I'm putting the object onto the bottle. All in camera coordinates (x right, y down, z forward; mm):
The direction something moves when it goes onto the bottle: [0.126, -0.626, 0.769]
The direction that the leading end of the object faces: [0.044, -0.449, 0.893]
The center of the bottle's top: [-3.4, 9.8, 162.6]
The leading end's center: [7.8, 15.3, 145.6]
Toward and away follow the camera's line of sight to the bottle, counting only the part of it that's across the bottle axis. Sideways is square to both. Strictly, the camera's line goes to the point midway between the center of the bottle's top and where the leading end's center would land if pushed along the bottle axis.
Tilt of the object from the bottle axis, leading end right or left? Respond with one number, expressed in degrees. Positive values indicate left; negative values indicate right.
3
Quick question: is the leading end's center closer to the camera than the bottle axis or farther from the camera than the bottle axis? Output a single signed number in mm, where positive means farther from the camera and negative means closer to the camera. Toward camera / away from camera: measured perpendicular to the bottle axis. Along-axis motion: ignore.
-7.8
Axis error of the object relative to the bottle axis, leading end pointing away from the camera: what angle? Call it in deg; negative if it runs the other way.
13
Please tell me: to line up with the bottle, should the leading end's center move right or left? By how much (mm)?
Left, 12.4 mm
